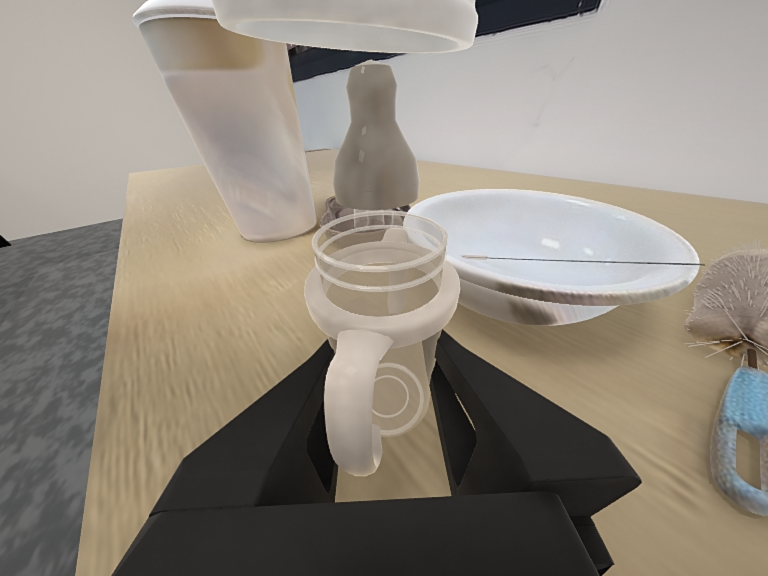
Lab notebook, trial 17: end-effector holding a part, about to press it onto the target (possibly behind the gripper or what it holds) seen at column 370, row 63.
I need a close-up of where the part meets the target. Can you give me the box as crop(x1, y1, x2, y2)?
crop(130, 0, 570, 440)
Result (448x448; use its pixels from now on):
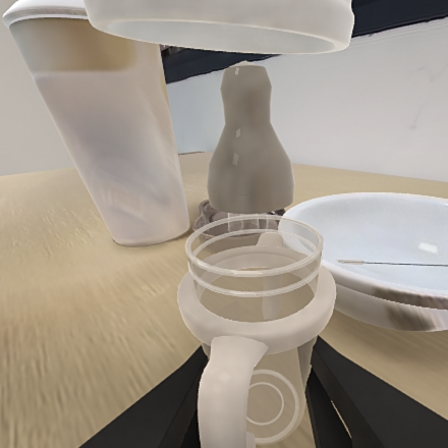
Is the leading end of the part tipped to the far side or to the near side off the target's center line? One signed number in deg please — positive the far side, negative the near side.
6
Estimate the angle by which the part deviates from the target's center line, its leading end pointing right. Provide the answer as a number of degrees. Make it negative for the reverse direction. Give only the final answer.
-4
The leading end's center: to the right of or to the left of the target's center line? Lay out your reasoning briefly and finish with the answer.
Leading end at (227, 43), target at (245, 65)
Gap along the axis ≈ 3.7 mm
Pushed straight on, it lands at (229, 66)
Its miss has a component of 16.0 px left
Scale that way ≈ 4.44 px/mm
Offset = 16.0 / 4.44 = 3.6 mm
=> left
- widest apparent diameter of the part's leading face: 259 px
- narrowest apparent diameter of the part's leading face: 28 px
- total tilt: 7°
